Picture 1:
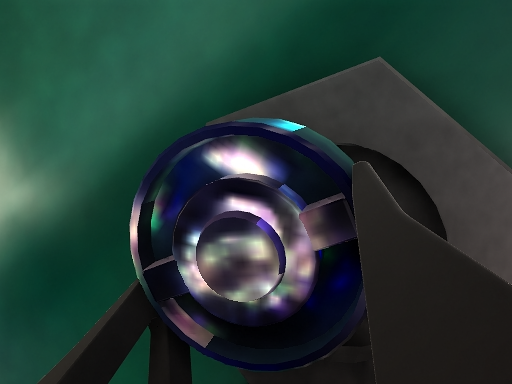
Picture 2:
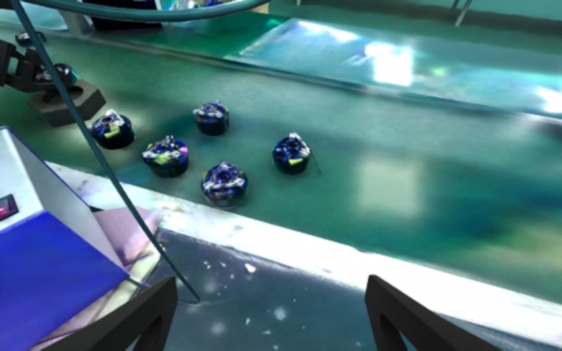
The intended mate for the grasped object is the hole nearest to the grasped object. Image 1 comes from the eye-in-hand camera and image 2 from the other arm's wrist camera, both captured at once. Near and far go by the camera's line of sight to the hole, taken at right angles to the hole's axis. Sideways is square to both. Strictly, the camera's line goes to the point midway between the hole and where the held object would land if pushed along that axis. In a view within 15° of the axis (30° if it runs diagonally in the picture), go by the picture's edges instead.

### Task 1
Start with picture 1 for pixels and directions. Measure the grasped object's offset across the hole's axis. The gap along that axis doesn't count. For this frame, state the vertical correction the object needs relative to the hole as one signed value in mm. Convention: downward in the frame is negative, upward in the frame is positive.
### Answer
-13 mm

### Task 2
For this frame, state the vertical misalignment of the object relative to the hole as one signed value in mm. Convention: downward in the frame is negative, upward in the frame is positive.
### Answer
+13 mm

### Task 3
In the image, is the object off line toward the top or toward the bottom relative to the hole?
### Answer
Toward the top

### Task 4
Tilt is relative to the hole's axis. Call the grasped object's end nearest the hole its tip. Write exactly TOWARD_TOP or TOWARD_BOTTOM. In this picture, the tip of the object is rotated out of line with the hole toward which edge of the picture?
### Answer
TOWARD_TOP

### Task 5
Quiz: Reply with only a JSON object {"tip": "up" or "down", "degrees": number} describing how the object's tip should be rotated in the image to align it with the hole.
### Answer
{"tip": "down", "degrees": 11}

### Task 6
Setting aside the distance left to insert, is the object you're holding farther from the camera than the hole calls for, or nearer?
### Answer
Farther

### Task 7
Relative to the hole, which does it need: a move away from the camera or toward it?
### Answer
toward

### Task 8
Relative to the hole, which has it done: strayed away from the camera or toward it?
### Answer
away
